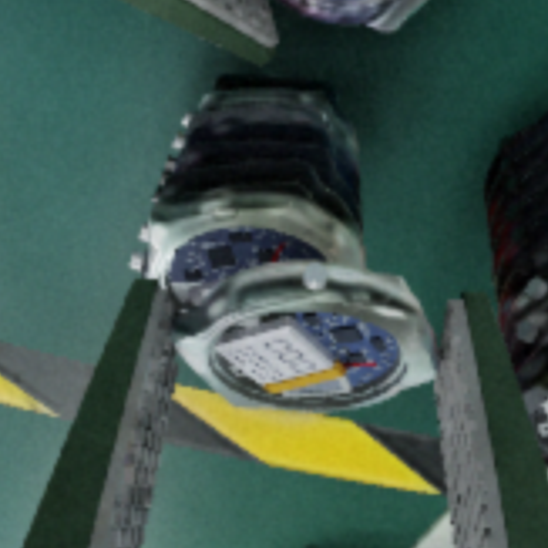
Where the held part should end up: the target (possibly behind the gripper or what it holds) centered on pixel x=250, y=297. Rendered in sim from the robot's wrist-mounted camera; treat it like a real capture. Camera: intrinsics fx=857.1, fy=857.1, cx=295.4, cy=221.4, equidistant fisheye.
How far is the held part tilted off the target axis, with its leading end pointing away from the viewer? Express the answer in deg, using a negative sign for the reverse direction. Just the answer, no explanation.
-9

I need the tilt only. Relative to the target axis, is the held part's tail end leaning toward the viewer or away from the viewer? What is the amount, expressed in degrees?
Away, 9 degrees

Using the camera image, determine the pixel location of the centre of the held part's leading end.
(309, 322)

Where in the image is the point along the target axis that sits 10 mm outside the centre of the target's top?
(245, 336)

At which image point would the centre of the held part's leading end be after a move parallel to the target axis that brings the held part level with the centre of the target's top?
(310, 301)

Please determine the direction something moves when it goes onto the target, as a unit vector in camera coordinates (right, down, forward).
[0.05, -0.67, 0.74]

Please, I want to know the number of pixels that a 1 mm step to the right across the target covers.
5.0

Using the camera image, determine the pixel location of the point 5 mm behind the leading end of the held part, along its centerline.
(308, 344)
